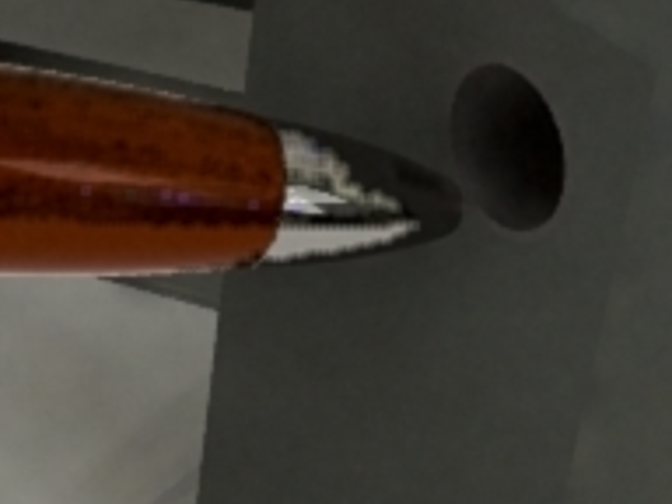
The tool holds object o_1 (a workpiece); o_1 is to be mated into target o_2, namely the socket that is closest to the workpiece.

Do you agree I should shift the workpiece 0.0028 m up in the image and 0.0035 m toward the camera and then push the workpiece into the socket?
Not yet. Swing the workpiece's back end 20 degrees down in the image and 5 degrees toward the camera, pivoting on its leading end. Then make that move, and guide it straight in.
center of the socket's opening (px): (506,147)
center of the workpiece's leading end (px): (453,208)
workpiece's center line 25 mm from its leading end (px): (110,179)
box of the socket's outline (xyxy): [450, 63, 565, 231]
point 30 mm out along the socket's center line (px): (134,265)
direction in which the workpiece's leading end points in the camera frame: [0.87, 0.09, 0.49]
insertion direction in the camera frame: [0.76, -0.23, 0.61]
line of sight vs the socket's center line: 51 degrees
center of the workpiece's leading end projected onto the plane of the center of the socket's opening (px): (489,196)
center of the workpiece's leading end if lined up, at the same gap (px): (469,159)
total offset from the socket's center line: 0.0045 m
